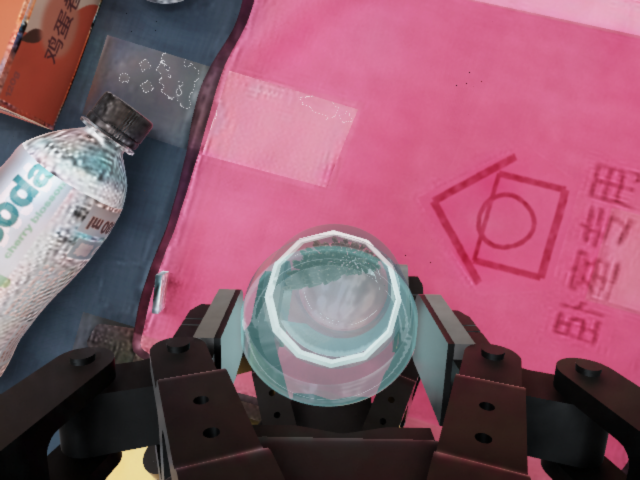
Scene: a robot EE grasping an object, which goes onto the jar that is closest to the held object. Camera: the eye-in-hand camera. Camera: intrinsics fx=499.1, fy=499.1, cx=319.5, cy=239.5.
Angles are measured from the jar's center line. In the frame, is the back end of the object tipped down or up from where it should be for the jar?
down
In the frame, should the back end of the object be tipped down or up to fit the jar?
up
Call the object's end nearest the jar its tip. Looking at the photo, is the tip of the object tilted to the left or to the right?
To the left.
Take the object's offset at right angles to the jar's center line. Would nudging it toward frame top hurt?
No
